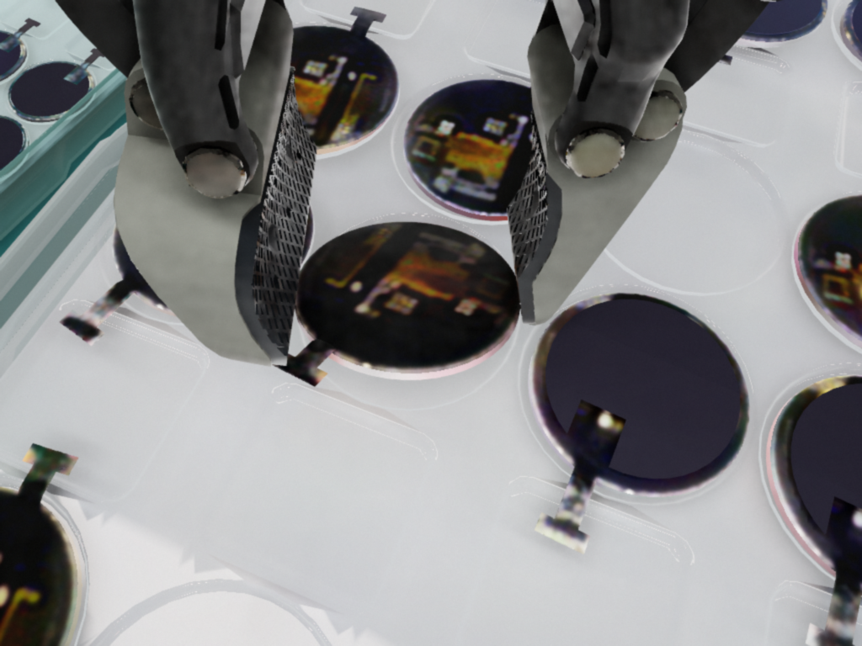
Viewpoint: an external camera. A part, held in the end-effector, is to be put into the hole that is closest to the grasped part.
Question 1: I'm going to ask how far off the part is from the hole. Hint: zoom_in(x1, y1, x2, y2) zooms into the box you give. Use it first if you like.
zoom_in(140, 120, 610, 590)
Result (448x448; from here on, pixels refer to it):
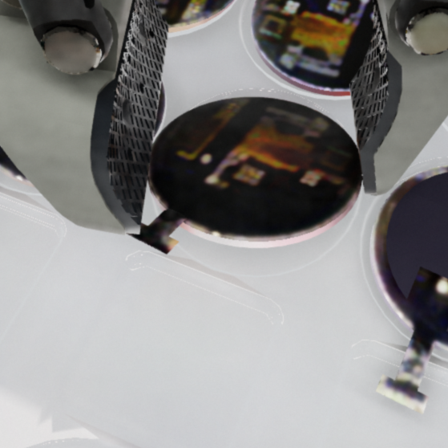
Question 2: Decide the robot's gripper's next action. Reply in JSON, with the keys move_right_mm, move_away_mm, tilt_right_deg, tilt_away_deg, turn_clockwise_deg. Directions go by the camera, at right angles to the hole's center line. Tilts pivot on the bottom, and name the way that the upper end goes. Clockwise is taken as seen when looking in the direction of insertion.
{"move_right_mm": 0.1, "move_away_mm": 3.0, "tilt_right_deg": -1, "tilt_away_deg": -18, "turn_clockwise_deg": 0}
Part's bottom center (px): (255, 169)
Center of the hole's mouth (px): (256, 178)
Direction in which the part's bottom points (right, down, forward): [-0.04, 0.72, 0.69]
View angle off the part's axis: 48.3°
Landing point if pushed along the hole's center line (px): (255, 189)
